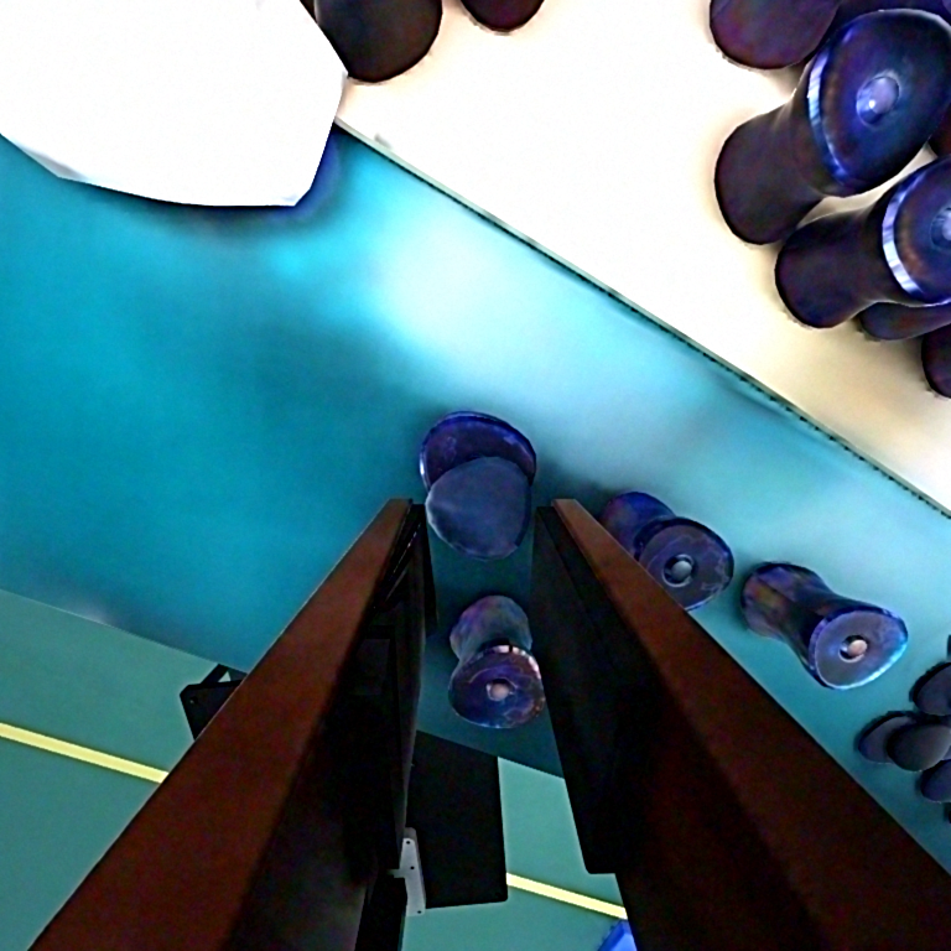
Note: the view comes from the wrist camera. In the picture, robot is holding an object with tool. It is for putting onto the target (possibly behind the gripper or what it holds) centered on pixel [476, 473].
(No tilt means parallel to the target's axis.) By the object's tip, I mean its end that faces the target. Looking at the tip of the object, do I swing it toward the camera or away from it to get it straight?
Toward
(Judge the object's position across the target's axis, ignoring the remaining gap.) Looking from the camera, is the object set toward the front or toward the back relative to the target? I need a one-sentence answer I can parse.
It is set toward the back.
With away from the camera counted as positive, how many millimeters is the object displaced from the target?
6.2 mm
